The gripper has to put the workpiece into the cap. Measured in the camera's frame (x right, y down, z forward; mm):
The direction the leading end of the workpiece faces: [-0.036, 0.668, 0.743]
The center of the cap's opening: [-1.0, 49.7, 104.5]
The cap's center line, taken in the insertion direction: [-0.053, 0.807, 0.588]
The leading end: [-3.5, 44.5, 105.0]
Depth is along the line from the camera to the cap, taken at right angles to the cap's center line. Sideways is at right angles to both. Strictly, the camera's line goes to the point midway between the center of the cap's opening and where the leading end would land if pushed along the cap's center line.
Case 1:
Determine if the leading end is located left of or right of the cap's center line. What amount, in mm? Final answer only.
left, 2.9 mm
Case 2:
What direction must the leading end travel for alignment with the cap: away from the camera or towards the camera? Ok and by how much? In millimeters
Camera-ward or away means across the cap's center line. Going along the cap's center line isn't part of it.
towards, 3.3 mm
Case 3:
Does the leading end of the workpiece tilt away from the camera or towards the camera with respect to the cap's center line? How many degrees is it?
away, 12°
